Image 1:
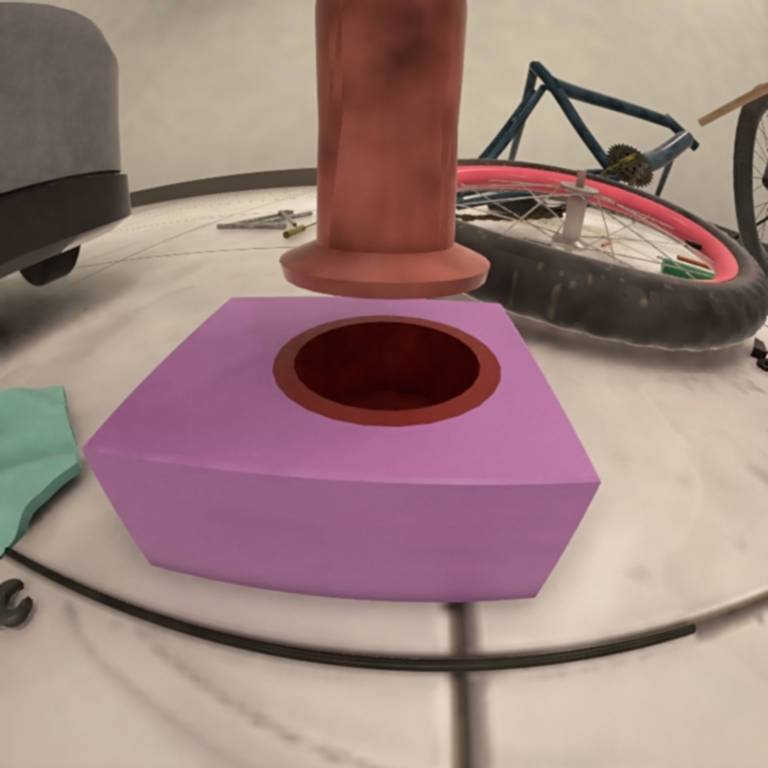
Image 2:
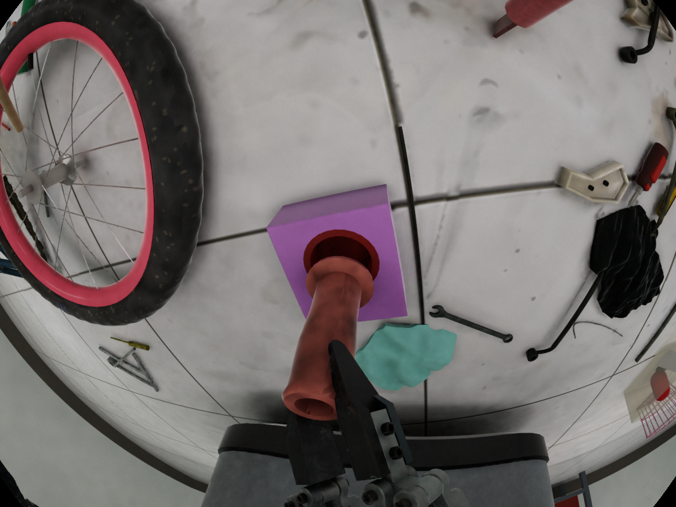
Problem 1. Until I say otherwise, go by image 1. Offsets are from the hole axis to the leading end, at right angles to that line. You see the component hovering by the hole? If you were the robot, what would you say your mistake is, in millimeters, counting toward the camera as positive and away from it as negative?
+1.9 mm
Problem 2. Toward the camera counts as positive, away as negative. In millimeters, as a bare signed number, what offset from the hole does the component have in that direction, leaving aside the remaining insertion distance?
1.9
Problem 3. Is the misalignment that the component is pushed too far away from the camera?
No
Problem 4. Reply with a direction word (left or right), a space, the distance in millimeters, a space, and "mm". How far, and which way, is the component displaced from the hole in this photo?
left 1.0 mm
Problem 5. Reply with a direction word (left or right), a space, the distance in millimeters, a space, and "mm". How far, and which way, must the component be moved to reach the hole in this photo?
right 1.0 mm
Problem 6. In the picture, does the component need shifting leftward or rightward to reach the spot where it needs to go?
It needs shifting rightward.
